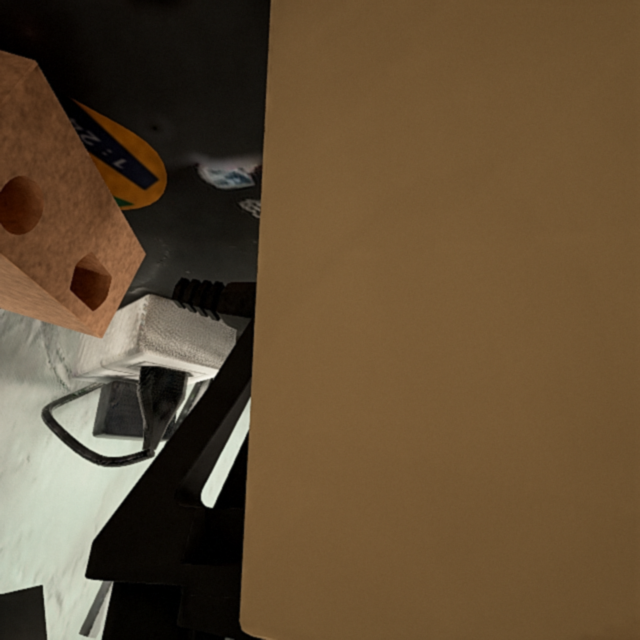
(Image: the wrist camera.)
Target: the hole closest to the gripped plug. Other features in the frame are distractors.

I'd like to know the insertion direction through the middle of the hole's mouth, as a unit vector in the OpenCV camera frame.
[-0.96, -0.29, 0.01]
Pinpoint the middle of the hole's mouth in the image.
(92, 282)
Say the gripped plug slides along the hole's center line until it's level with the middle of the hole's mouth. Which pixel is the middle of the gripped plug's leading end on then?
(102, 269)
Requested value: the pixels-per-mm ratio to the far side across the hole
1.6
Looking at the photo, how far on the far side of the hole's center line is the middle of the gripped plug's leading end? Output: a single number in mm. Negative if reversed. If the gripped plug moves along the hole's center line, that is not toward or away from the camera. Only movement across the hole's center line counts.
+3.6
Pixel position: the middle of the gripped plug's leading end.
(180, 292)
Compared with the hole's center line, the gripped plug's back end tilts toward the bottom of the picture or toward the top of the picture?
Up
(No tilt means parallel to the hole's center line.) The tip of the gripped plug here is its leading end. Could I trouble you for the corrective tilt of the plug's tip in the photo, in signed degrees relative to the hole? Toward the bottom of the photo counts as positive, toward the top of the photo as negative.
-3°
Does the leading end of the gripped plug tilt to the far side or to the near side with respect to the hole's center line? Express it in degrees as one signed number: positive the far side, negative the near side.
+10
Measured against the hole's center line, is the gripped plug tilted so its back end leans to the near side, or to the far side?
Near side
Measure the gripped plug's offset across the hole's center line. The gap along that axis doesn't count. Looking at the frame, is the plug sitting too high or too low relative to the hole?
Too high
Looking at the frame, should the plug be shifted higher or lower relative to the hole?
Lower
